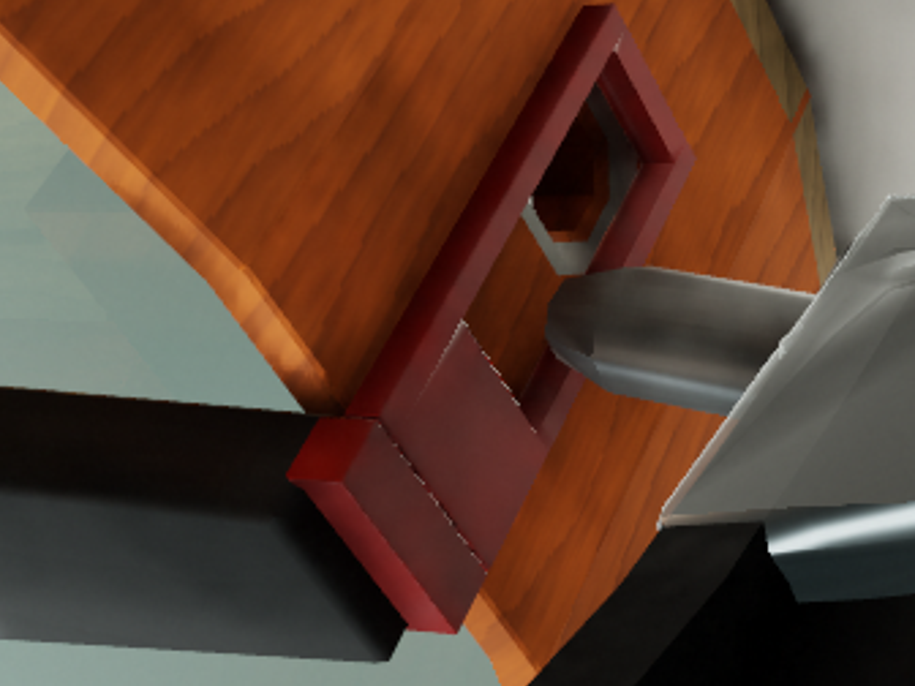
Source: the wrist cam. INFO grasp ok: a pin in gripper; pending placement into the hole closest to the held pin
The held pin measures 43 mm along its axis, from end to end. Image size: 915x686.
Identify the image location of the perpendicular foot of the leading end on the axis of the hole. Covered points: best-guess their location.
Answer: [633, 236]
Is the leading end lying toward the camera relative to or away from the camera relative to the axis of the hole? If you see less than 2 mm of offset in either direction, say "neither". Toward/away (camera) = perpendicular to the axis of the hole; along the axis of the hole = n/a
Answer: toward
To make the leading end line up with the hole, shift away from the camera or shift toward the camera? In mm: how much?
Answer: 8.1 mm away
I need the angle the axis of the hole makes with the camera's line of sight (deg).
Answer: 56
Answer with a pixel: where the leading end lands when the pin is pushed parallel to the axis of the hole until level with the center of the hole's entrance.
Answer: [506, 316]
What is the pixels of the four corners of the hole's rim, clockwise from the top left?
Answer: [611, 64], [667, 165], [537, 421], [470, 320]
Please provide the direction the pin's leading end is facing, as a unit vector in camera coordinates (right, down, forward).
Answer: [-0.87, -0.12, 0.48]
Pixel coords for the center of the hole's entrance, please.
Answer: [575, 237]
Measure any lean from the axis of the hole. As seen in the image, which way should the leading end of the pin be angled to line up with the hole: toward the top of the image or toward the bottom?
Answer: bottom
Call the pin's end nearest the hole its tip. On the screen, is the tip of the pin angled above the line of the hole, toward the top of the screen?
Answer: Yes
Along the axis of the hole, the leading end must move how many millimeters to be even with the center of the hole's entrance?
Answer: 4.8 mm
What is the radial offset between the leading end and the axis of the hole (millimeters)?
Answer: 9.7
